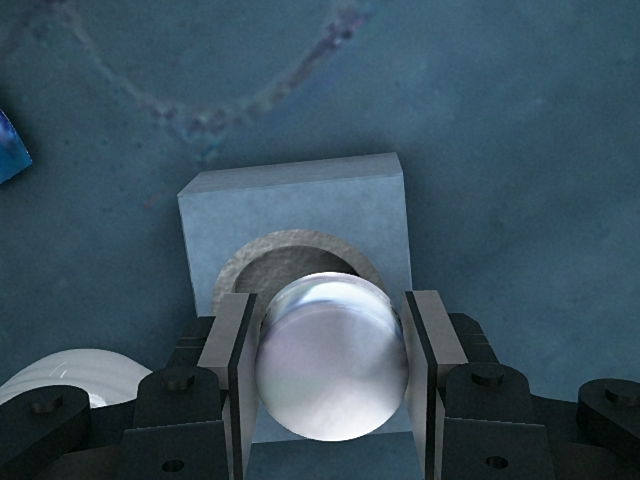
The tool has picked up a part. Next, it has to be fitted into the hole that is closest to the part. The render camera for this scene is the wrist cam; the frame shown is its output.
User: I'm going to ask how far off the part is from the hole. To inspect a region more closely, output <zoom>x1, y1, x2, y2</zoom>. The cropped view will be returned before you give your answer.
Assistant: <zoom>120, 150, 450, 480</zoom>
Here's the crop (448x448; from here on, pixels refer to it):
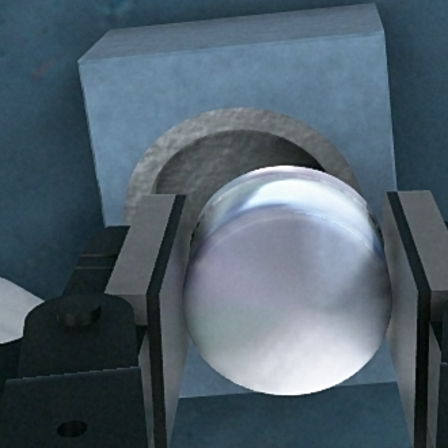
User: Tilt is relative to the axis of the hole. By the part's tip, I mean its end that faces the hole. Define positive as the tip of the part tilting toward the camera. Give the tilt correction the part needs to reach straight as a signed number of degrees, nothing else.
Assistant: -1.7
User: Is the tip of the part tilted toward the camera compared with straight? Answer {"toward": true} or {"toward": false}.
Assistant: {"toward": true}
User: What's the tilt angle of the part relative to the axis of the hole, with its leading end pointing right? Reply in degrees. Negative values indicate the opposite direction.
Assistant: -1.5
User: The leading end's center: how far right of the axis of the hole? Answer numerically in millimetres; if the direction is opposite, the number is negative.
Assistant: 7.9
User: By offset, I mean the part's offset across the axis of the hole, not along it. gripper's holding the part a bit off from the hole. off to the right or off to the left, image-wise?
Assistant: to the right
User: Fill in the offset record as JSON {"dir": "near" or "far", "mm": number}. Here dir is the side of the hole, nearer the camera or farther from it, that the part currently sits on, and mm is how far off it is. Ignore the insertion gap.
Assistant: {"dir": "near", "mm": 5.0}
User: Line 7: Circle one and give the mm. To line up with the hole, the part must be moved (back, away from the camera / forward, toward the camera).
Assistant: Back, away from the camera, 5.0 mm
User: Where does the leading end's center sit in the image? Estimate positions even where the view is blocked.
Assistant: (287, 250)
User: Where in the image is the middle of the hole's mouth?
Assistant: (244, 221)
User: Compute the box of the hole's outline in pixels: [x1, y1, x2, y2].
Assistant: [146, 130, 342, 308]
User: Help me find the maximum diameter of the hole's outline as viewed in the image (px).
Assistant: 197
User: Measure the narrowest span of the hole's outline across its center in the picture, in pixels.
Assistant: 178
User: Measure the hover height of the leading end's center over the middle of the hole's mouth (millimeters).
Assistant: 22.2
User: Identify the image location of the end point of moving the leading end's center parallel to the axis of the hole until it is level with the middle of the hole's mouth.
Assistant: (290, 201)
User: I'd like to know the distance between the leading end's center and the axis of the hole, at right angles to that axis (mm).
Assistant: 9.3
